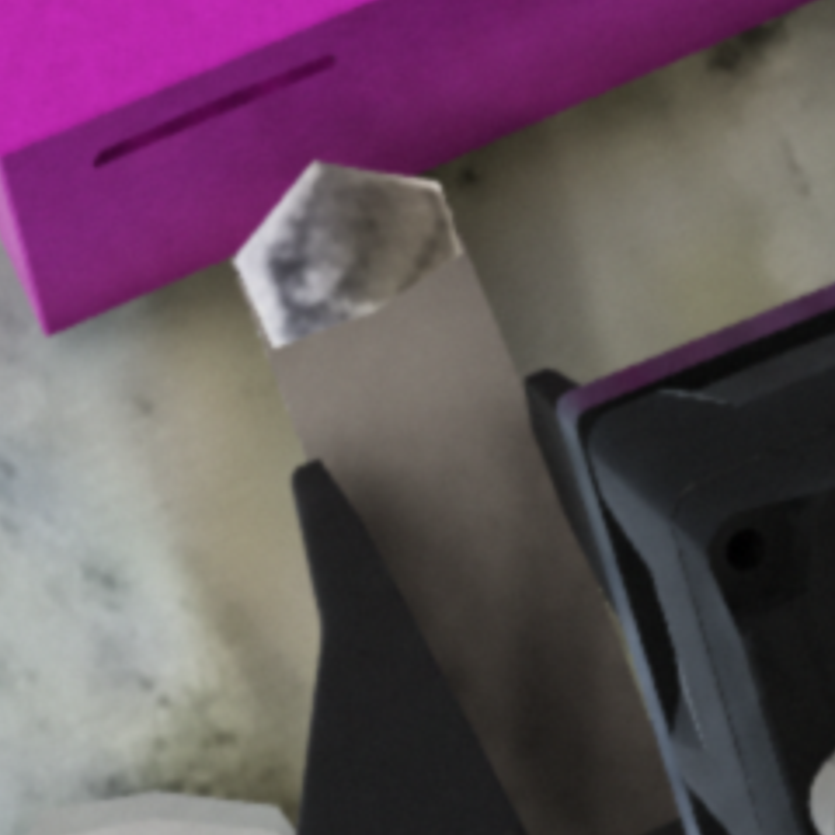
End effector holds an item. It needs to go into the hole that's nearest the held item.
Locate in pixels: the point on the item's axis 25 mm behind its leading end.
(395, 375)
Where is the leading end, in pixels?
(312, 162)
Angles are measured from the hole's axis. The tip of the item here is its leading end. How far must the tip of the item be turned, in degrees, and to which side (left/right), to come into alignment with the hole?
4 degrees, left
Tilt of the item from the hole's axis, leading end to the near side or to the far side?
Near side
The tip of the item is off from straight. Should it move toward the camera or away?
away
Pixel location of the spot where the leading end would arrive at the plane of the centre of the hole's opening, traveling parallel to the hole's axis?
(289, 115)
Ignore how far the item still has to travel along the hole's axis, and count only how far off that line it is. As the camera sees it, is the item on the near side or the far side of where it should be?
the far side
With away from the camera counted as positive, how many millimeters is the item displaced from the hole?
14.7 mm
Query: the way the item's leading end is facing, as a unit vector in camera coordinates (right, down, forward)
[-0.36, -0.93, 0.00]
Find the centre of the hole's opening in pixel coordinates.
(215, 108)
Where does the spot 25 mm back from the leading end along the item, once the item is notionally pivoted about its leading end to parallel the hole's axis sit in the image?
(411, 365)
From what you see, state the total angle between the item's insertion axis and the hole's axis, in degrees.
13
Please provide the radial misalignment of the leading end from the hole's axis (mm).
16.1
